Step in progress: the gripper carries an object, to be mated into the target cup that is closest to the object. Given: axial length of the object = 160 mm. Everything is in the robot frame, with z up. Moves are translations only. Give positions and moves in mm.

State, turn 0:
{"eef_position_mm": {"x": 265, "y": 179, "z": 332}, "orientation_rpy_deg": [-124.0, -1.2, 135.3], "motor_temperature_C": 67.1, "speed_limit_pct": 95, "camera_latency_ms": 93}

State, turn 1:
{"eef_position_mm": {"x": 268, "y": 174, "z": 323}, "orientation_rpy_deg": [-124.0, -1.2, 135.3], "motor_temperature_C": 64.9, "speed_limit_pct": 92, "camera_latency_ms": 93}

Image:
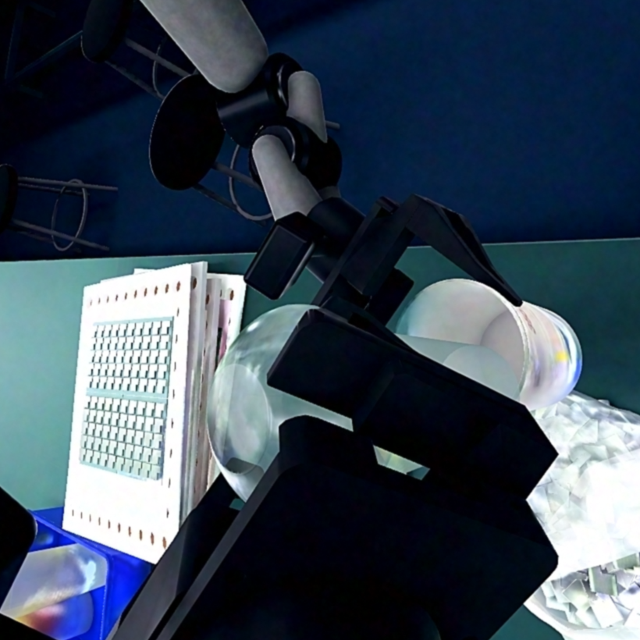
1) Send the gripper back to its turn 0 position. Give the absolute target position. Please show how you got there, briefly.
Now at {"x": 268, "y": 174, "z": 323}
Move by {"x": -3, "y": 5, "z": 9}
x: 268 - 3 = 265
y: 174 + 5 = 179
z: 323 + 9 = 332
=> {"x": 265, "y": 179, "z": 332}
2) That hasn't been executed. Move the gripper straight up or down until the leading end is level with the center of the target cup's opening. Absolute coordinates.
{"x": 268, "y": 174, "z": 319}
